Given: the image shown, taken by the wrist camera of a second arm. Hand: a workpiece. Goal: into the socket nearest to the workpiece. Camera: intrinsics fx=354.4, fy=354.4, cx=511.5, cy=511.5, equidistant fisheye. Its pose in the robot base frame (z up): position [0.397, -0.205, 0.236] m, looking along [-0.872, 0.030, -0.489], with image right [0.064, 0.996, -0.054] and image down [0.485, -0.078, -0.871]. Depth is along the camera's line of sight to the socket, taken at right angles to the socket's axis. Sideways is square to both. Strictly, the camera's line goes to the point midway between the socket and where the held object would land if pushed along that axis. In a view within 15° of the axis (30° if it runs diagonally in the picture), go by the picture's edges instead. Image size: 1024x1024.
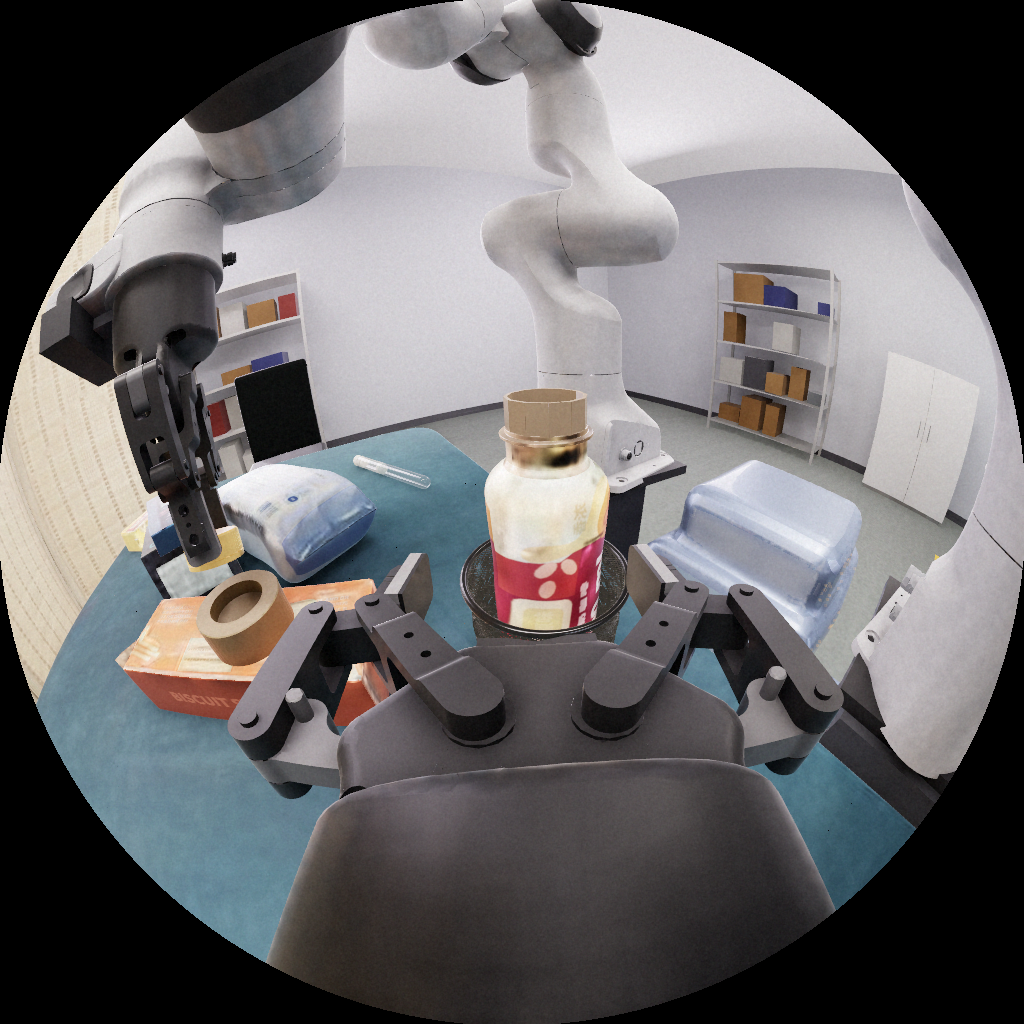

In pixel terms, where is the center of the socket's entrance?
[235, 600]
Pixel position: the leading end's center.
[217, 561]
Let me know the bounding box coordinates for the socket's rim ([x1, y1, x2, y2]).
[210, 580, 262, 623]
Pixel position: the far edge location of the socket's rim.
[228, 587]
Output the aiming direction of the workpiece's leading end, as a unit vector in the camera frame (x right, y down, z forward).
[0.14, 0.96, 0.22]
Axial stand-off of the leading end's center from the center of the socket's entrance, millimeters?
27.9 mm
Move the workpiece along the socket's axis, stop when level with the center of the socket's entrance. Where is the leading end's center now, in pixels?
[235, 596]
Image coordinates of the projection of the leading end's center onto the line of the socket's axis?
[216, 565]
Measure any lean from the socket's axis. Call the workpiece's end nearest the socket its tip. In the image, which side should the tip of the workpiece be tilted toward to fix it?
Right
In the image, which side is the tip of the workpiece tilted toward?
Left
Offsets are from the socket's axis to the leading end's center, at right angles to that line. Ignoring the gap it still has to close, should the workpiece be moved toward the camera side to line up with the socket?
Yes
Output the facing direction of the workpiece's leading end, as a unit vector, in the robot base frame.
[0.28, 0.07, -0.96]
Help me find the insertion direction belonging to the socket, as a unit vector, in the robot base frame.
[0.00, 0.00, -1.00]
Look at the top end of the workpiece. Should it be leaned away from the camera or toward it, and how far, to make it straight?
Toward the camera, 13.4 degrees
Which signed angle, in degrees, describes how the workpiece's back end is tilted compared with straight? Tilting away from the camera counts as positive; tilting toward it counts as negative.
+13.4°
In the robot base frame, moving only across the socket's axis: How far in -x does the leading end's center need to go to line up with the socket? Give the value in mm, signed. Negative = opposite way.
-4.3
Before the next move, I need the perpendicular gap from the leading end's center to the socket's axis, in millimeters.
5.0 mm
